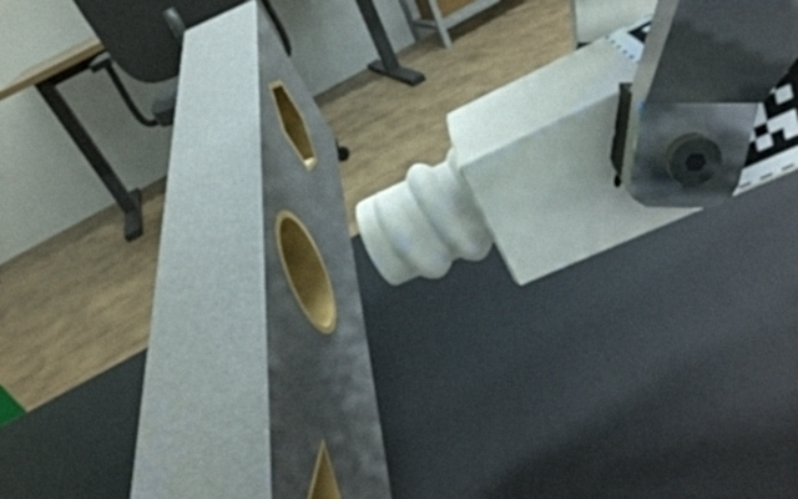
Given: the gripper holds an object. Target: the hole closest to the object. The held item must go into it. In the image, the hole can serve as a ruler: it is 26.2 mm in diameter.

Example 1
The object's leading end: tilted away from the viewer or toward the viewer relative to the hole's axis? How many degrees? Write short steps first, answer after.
Leading end at (376, 244)
50 mm back along its center line: (591, 146)
If it were straight, that would be at (594, 160)
The difference has a component of 2.5 px toward the viewer
At about 0.79 px/mm, that's 2.5 / 0.79 = 3.2 mm
Its rear end leans asin(3.2 / 50) = 4° that way, so its leading end points away from the viewer
Final answer: 4° away
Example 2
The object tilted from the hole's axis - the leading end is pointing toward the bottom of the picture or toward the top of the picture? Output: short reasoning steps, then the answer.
Leading end at (376, 244)
50 mm back along its center line: (591, 146)
If it were straight, that would be at (594, 160)
The difference has a component of 14.0 px toward the top of the picture
At about 4.81 px/mm, that's 14.0 / 4.81 = 2.9 mm
Its rear end leans asin(2.9 / 50) = 3° that way, so its leading end points toward the bottom of the picture
Final answer: down
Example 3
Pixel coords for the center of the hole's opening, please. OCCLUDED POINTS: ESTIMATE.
(307, 271)
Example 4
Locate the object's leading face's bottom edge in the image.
(395, 285)
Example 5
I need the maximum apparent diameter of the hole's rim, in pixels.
116
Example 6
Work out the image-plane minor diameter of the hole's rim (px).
34
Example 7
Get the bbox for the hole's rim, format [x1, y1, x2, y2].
[279, 217, 332, 326]
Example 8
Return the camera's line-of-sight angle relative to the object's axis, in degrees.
76
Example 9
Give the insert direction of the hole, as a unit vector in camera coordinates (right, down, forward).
[-0.92, 0.35, 0.16]
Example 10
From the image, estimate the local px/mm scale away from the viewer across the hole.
1.3
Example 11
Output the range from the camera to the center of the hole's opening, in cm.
15.1 cm
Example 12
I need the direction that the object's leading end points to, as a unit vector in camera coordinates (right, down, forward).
[-0.89, 0.40, 0.22]
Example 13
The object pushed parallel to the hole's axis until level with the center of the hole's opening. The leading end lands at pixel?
(308, 271)
